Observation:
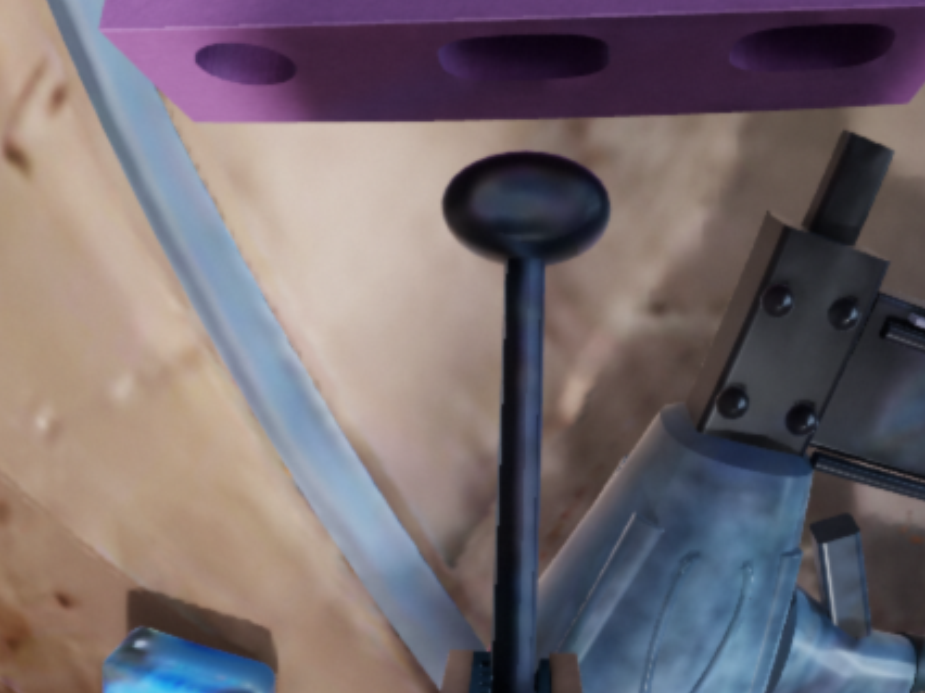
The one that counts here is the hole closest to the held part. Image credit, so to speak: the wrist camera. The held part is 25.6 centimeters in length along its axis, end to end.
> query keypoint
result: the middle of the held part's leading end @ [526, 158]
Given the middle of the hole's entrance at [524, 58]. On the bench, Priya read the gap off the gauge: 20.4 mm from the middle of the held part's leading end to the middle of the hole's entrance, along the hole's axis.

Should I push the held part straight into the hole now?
Not yet. Swing the held part's rear end 4° away from the camera, pivoting on its leading end. Shift the held part 12.8 mm towards the camera. Then guide it straight in.
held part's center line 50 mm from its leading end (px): [521, 366]
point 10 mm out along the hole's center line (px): [524, 98]
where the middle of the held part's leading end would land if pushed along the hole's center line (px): [526, 79]
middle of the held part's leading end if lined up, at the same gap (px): [524, 141]
